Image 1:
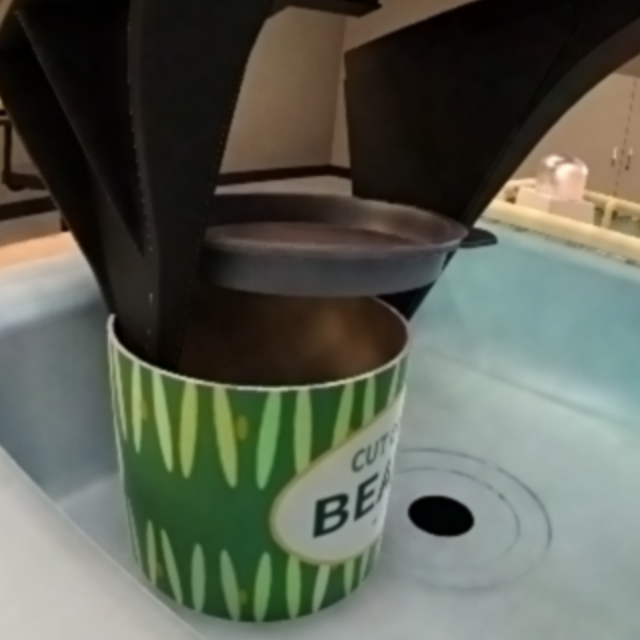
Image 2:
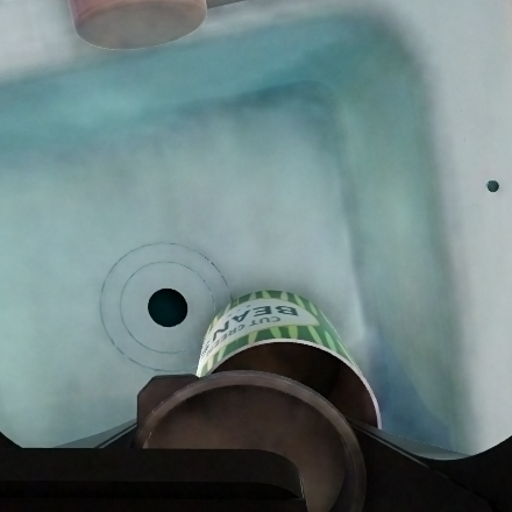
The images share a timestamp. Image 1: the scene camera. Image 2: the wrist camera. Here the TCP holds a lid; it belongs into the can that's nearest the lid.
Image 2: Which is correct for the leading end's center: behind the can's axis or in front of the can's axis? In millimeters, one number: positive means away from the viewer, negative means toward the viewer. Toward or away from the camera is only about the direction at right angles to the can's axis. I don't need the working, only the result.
1.3

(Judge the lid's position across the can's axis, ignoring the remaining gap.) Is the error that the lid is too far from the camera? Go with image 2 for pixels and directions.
Yes

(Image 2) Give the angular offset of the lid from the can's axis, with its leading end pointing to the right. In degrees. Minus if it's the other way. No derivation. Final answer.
1

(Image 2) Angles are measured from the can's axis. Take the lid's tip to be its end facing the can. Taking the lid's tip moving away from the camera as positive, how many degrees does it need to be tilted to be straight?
3°

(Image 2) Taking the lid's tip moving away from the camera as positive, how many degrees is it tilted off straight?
-3°

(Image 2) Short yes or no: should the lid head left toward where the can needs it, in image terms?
No

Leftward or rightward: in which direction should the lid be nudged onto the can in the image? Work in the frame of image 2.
Rightward
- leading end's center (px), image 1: (305, 257)
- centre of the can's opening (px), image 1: (260, 318)
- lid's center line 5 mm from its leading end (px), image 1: (306, 233)
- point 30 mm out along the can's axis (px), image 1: (269, 169)
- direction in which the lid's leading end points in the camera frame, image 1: [-0.08, 0.92, 0.39]
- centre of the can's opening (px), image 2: (283, 431)
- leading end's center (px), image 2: (244, 459)
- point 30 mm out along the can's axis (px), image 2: (295, 504)
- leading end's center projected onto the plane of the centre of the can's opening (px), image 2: (244, 437)
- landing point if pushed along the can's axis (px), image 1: (301, 304)
